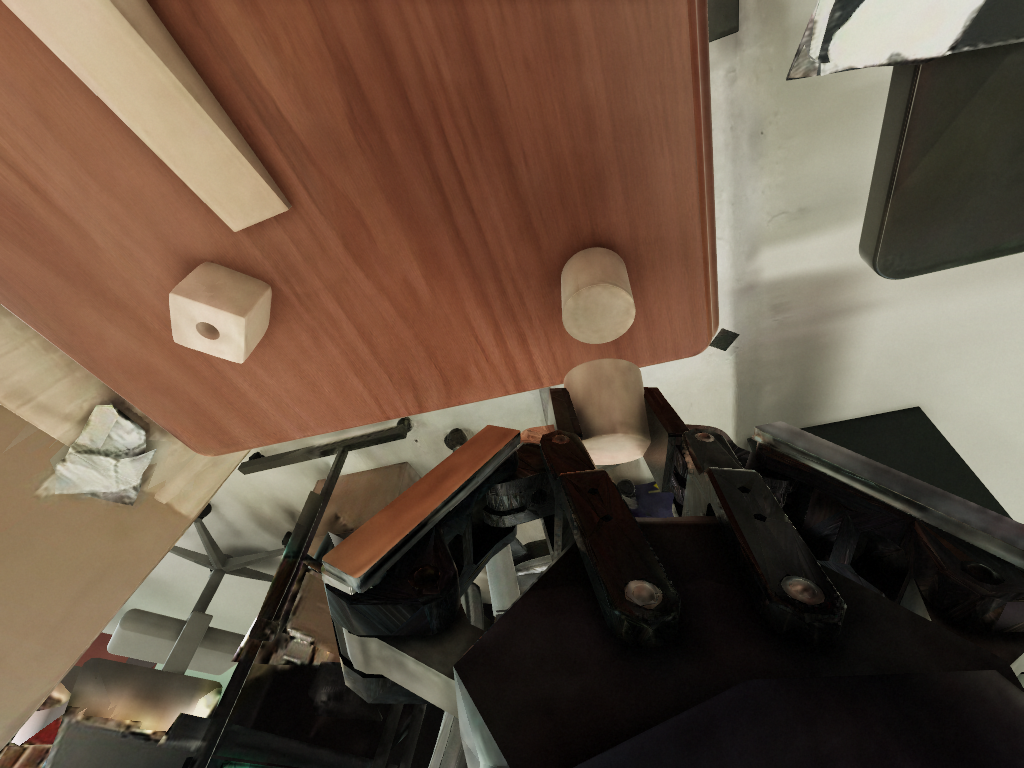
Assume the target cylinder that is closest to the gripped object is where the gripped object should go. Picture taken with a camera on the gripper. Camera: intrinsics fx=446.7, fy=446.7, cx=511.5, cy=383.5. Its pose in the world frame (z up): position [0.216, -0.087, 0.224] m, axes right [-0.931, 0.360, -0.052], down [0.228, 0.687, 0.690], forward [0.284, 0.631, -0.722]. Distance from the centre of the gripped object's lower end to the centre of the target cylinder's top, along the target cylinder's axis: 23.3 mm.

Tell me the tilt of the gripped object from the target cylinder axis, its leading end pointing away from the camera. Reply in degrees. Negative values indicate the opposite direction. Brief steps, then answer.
Leading end at (601,378)
20 mm back along its center line: (608,426)
If it were straight, that would be at (607,417)
The difference has a component of 10.7 px away from the camera
At about 1.88 px/mm, that's 10.7 / 1.88 = 5.7 mm
Its rear end leans asin(5.7 / 20) = 17° that way, so its leading end points towards the camera
Answer: -17
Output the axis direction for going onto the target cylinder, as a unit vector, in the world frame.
[0.00, 0.00, -1.00]
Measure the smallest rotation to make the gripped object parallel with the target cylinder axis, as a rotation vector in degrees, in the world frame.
[16, -3, 0]
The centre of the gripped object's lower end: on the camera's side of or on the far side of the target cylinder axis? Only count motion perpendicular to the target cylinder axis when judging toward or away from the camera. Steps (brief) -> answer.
Leading end at (601,378), target cylinder at (598,316)
Gap along the axis ≈ 23.3 mm
Pushed straight on, it lands at (596,340)
Its miss has a component of 23.7 px away from the camera
Scale that way ≈ 1.97 px/mm
Offset = 23.7 / 1.97 = 12.0 mm
Answer: far side
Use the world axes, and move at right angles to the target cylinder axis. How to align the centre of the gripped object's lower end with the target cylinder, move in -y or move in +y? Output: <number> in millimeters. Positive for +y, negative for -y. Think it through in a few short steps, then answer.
Move right ≈ 2.1 mm, along [-0.99, 0.12, 0.00]
Move away from the camera ≈ -12.1 mm, along [0.12, 0.99, 0.00]
y: 2.1 × 0.12 + -12.1 × 0.99 = -11.7 mm
Answer: -11.7
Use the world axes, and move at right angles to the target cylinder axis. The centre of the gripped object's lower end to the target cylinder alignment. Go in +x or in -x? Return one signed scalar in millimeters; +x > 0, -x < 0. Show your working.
Move right ≈ 2.1 mm, along [-0.99, 0.12, 0.00]
Move away from the camera ≈ -12.1 mm, along [0.12, 0.99, 0.00]
x: 2.1 × -0.99 + -12.1 × 0.12 = -3.5 mm
Answer: -3.5
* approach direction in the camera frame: [0.05, -0.69, 0.72]
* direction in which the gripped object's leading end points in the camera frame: [-0.01, -0.86, 0.50]
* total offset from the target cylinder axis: 12.3 mm
